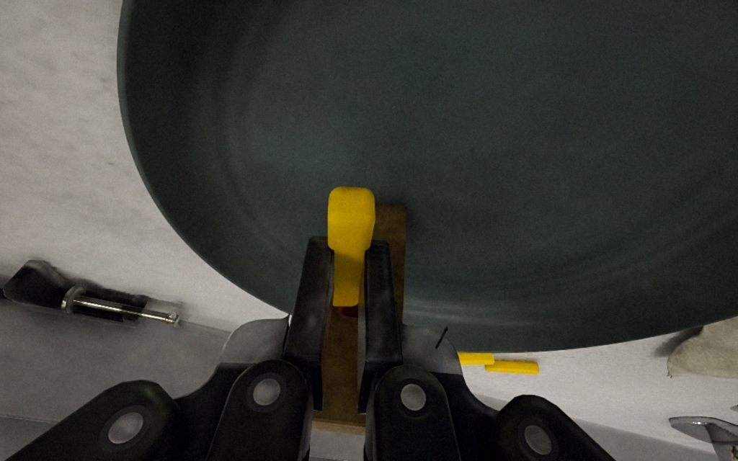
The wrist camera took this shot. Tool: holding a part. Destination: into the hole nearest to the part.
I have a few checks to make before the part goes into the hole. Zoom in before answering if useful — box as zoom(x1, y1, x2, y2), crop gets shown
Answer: zoom(270, 220, 420, 370)
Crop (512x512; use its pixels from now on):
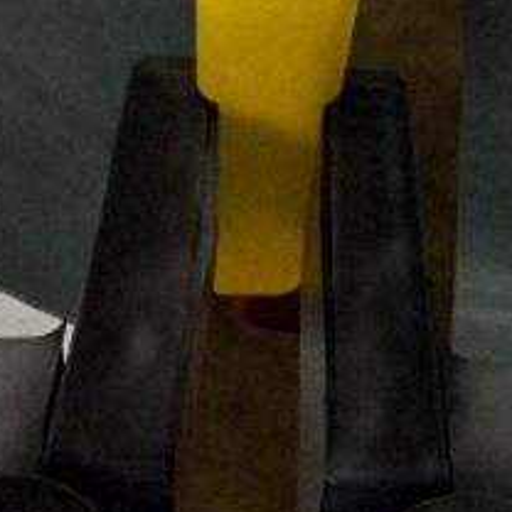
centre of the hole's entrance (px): (291, 281)
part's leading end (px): (251, 252)
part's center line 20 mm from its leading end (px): (259, 163)
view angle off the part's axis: 23°
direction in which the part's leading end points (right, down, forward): [-0.10, 0.56, 0.82]
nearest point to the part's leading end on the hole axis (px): (298, 240)
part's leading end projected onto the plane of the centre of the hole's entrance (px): (248, 292)

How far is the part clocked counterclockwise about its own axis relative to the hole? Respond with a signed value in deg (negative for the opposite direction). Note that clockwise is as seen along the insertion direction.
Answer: 7

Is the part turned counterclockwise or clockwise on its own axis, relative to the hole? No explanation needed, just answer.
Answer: counterclockwise

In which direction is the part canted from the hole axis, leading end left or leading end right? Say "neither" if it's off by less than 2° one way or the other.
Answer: neither

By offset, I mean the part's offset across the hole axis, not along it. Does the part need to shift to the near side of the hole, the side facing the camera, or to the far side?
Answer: far

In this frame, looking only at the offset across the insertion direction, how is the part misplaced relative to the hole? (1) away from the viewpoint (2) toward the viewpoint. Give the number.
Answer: 2

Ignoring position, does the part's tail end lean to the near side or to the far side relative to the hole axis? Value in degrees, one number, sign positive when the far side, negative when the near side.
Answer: -1

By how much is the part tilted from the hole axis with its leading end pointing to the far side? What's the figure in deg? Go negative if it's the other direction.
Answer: 1
